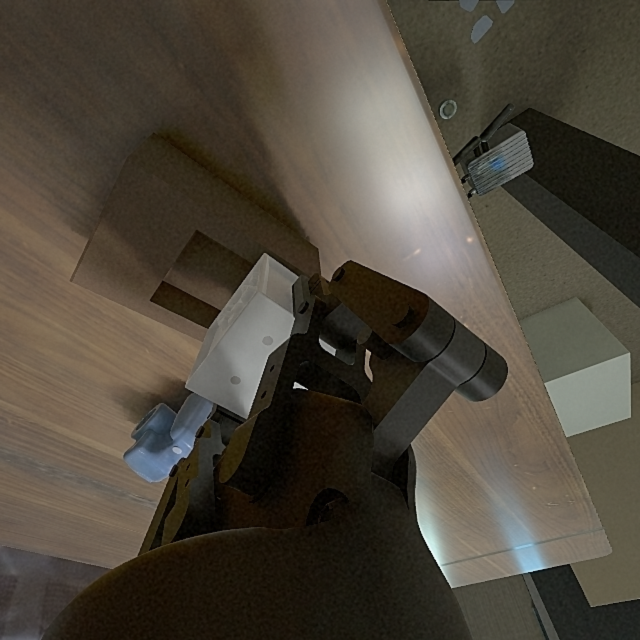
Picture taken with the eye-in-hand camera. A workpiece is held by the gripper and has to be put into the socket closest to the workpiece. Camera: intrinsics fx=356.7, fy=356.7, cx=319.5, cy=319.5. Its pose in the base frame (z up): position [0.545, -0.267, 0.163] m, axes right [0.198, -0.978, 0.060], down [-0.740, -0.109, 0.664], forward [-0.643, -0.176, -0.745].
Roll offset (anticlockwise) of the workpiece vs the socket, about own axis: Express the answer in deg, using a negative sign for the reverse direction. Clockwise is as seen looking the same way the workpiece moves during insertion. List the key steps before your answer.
Across its leading end, its midline runs from [235, 292] to [315, 343]
Matched to the socket, that would run from [235, 291] to [315, 343]
So it's rolled about 0°
Final answer: 0

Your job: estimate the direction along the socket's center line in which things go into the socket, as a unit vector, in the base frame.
[0.00, 0.00, -1.00]

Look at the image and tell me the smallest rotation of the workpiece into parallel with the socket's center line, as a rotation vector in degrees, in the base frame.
[1, -15, 0]

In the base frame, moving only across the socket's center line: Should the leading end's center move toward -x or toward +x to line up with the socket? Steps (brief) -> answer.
Move to the right ≈ -32.8 mm, along [-0.04, -1.00, 0.00]
Move away from the viewer ≈ -2.5 mm, along [-1.00, 0.04, 0.00]
x: -32.8 × -0.04 + -2.5 × -1.0 = 3.8 mm
Final answer: +x

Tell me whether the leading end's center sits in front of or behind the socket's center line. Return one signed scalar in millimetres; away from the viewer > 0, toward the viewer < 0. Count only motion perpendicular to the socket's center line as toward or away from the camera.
2.5

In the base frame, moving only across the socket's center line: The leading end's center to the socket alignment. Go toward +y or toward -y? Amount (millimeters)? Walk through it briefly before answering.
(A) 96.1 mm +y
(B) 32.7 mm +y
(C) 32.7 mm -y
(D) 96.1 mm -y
Move to the right ≈ -32.8 mm, along [-0.04, -1.00, 0.00]
Move away from the viewer ≈ -2.5 mm, along [-1.00, 0.04, 0.00]
y: -32.8 × -1.0 + -2.5 × 0.04 = 32.7 mm
Final answer: B

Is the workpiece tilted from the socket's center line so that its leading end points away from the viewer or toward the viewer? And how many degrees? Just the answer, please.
15° away

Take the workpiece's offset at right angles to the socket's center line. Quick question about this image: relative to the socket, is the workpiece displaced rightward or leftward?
It's displaced rightward.
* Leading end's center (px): [277, 319]
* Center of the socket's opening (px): [218, 293]
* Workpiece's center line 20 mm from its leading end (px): [276, 336]
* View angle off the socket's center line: 39°
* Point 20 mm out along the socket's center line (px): [212, 317]
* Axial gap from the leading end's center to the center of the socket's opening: 11.6 mm
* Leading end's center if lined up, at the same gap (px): [215, 306]
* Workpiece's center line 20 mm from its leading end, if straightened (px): [275, 345]
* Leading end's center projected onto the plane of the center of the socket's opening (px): [277, 305]
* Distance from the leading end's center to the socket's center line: 32.9 mm
